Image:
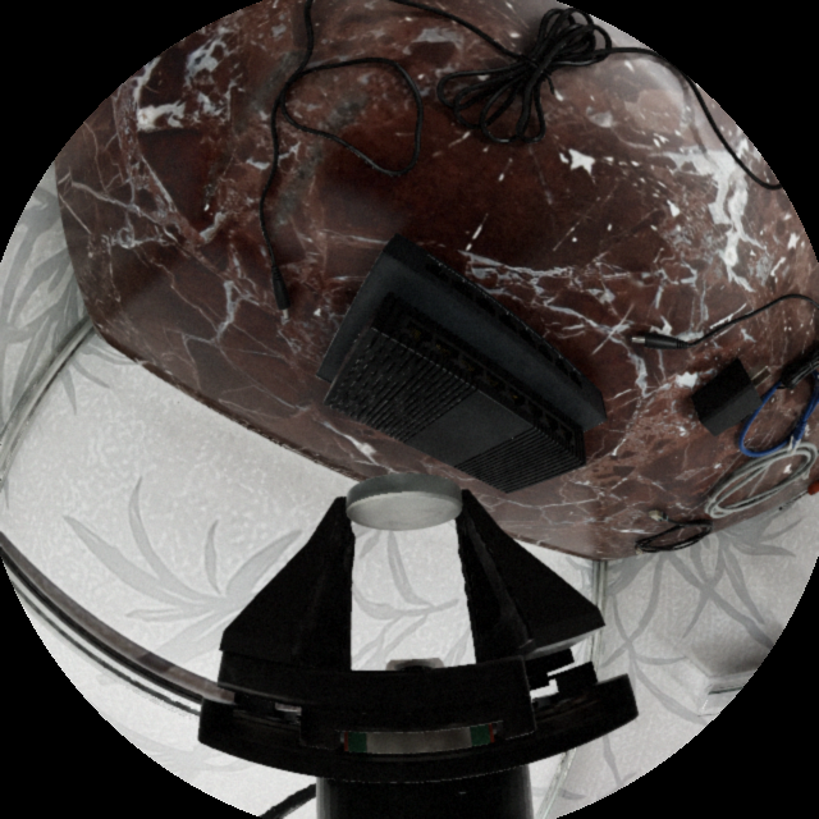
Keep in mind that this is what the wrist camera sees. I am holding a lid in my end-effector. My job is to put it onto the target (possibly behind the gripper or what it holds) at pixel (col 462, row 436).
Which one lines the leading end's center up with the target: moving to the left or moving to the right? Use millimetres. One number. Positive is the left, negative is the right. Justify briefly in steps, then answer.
Leading end at (403, 497), target at (462, 436)
Gap along the axis ≈ 42.9 mm
Pushed straight on, it lands at (423, 416)
Its miss has a component of 42.1 px to the left
Scale that way ≈ 1.97 px/mm
Offset = 42.1 / 1.97 = 21.4 mm
Final answer: -21.4

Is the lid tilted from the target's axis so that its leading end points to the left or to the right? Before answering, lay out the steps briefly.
Leading end at (403, 497)
10 mm back along its center line: (405, 519)
If it were straight, that would be at (398, 519)
The difference has a component of 6.6 px to the right
At about 2.45 px/mm, that's 6.6 / 2.45 = 2.7 mm
Its back end leans asin(2.7 / 10) = 16° that way, so its leading end points to the left
Final answer: left

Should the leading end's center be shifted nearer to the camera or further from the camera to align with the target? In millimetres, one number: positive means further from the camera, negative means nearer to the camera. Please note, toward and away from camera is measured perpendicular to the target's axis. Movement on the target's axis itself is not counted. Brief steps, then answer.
Leading end at (403, 497), target at (462, 436)
Gap along the axis ≈ 42.9 mm
Pushed straight on, it lands at (423, 416)
Its miss has a component of 13.0 px nearer to the camera
Scale that way ≈ 1.1 px/mm
Offset = 13.0 / 1.1 = 11.8 mm
Final answer: 11.8

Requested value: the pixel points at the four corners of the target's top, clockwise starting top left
(370, 324), (588, 464), (507, 493), (321, 403)

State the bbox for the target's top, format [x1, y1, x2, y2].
[321, 324, 588, 493]

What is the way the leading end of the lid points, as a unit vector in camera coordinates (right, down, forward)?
[-0.06, -0.78, 0.62]

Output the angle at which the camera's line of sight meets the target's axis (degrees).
57
